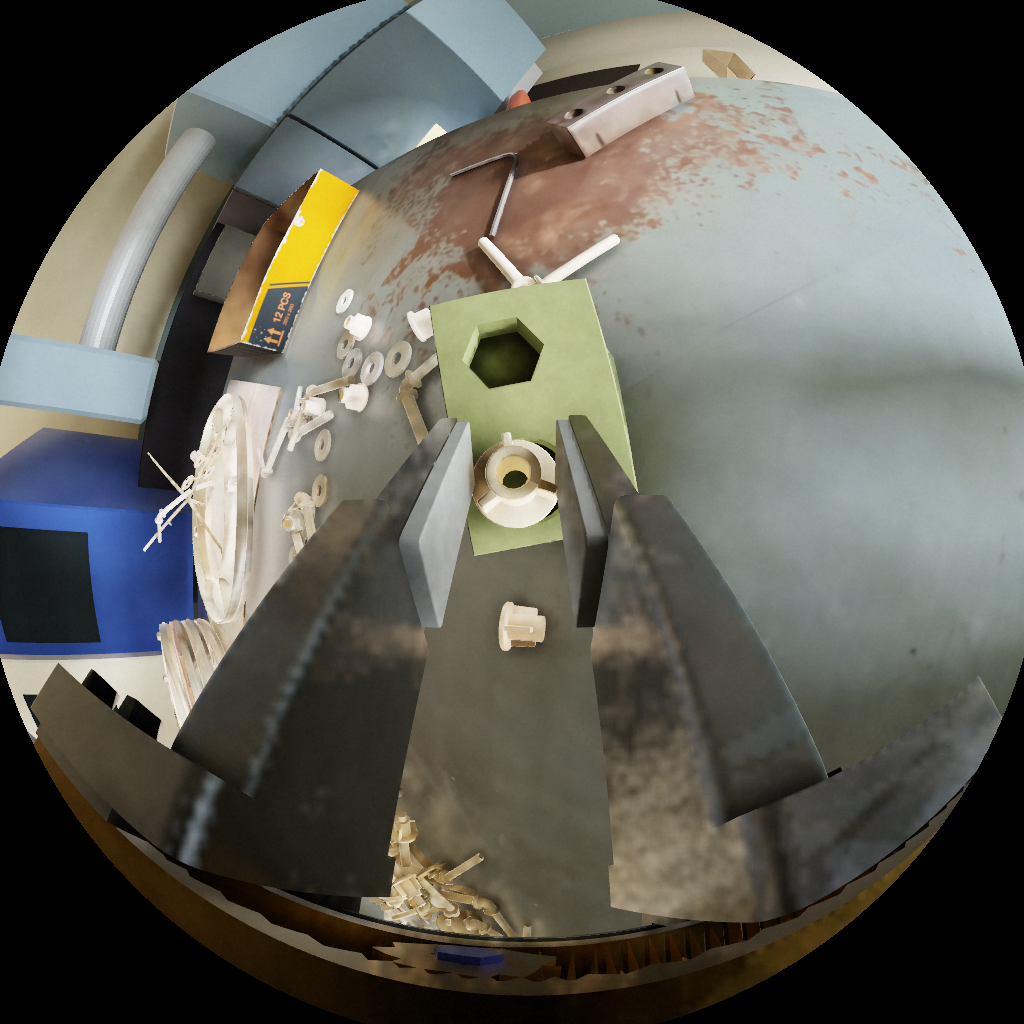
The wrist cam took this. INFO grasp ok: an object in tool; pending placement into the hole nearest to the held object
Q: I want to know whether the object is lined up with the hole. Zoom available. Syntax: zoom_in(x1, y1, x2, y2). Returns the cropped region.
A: zoom_in(400, 370, 620, 590)
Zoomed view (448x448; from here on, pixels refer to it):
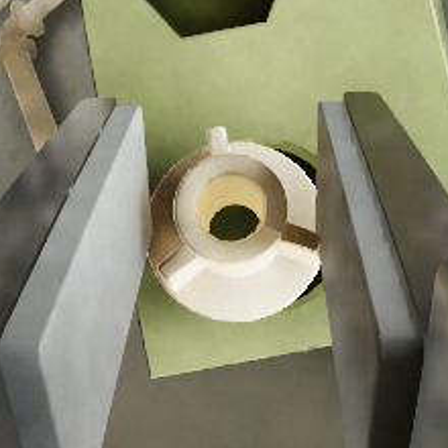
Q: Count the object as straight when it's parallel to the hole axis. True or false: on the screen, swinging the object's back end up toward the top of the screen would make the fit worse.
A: True
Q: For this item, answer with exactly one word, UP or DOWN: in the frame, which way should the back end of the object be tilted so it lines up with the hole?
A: DOWN
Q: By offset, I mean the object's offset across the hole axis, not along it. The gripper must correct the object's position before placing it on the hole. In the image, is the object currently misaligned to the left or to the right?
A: To the left
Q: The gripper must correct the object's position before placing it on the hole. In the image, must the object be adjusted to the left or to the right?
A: To the right
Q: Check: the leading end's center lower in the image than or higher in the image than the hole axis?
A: Lower
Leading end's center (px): (235, 232)
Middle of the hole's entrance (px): (262, 226)
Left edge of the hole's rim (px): (173, 226)
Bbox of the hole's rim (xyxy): [174, 138, 351, 314]
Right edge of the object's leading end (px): (325, 232)
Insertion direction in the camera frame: [0.03, -0.06, 1.00]
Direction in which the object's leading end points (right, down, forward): [0.04, 0.07, 1.00]
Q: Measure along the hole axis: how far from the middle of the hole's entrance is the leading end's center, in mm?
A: Unclear from nearly end-on: probably 0 to 10 mm. A side view would settle it.
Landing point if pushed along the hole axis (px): (236, 232)
